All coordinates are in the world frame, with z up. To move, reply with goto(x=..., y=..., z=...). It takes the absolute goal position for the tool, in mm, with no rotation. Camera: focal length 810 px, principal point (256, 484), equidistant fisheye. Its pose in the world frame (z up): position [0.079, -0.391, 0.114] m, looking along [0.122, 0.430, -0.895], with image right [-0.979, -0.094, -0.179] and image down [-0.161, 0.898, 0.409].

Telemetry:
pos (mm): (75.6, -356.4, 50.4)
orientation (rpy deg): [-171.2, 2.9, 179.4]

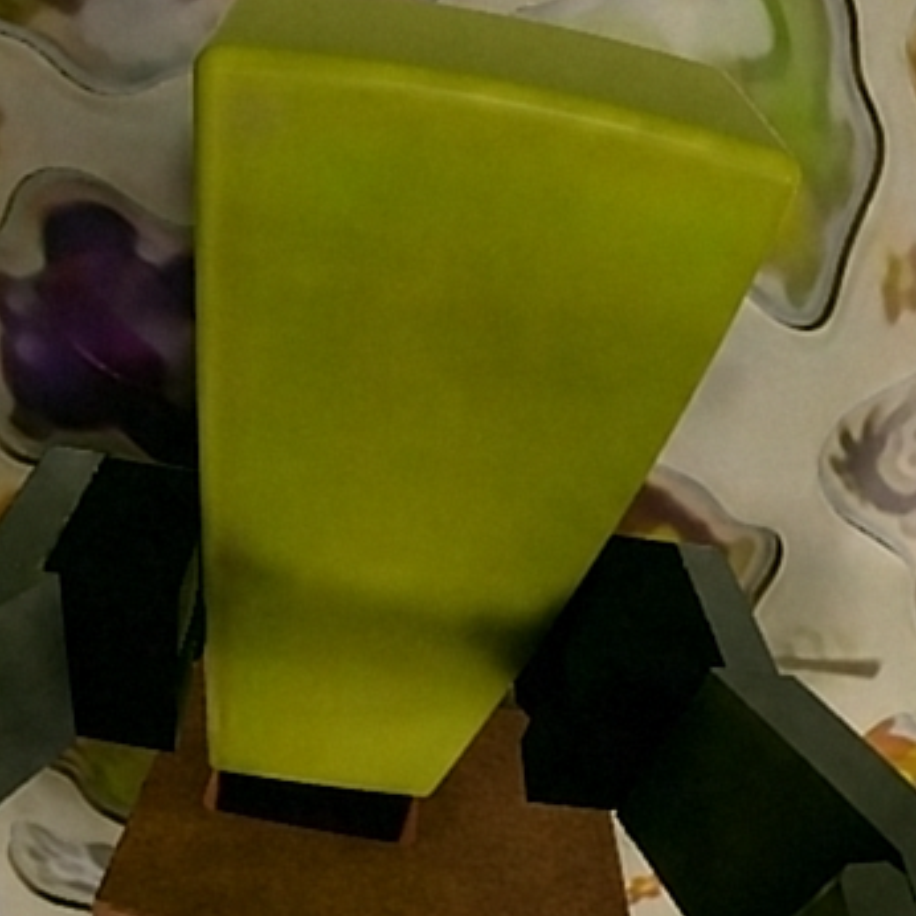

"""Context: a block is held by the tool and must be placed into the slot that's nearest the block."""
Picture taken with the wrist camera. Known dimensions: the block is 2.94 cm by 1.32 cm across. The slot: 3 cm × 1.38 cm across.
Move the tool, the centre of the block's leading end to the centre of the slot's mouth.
goto(x=75.5, y=-344.4, z=48.9)
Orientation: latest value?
[-171.2, 2.9, 179.4]
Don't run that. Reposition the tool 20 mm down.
goto(x=75.6, y=-356.4, z=30.4)
